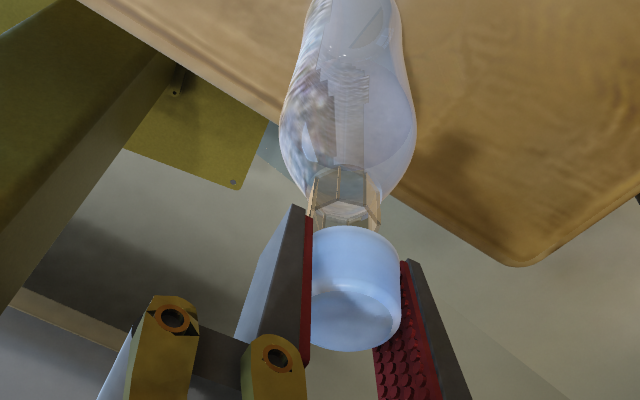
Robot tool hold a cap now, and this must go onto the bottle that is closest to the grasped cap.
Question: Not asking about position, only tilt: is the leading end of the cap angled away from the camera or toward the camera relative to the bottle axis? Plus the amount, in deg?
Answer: 1 degree toward
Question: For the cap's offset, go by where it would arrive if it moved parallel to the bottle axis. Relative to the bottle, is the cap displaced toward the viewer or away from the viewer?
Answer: Toward the viewer
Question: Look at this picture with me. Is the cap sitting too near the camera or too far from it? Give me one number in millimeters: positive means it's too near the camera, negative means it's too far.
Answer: +4.8 mm
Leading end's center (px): x=346, y=261
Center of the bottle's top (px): x=342, y=227
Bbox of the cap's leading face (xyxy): [295, 223, 399, 295]
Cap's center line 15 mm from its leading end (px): x=345, y=300
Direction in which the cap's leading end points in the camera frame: [0.08, -0.63, 0.77]
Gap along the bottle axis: 20.8 mm
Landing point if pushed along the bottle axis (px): x=349, y=217
